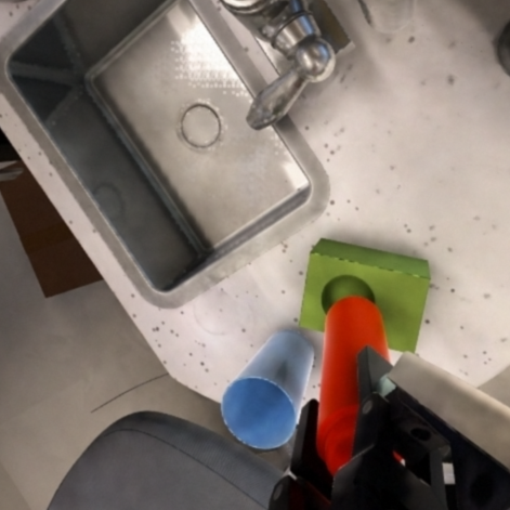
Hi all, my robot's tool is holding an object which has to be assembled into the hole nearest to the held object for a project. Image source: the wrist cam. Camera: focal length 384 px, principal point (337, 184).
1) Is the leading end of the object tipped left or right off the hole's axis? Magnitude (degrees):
left, 10°

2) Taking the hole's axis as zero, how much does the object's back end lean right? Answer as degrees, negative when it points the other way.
10

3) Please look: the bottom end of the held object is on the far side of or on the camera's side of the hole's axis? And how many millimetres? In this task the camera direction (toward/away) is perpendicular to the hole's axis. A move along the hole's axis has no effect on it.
far side, 3.0 mm

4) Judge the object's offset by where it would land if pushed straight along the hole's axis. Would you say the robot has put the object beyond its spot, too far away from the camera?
Yes

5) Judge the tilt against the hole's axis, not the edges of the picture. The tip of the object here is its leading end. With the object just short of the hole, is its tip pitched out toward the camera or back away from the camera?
Back away from the camera
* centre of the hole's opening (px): (347, 301)
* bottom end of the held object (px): (353, 322)
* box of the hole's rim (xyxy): [321, 274, 375, 327]
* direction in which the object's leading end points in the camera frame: [0.00, -0.13, 0.99]
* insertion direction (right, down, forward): [0.18, -0.14, 0.97]
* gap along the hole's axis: 16.6 mm
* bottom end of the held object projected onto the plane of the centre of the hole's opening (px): (357, 309)
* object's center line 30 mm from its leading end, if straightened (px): (345, 350)
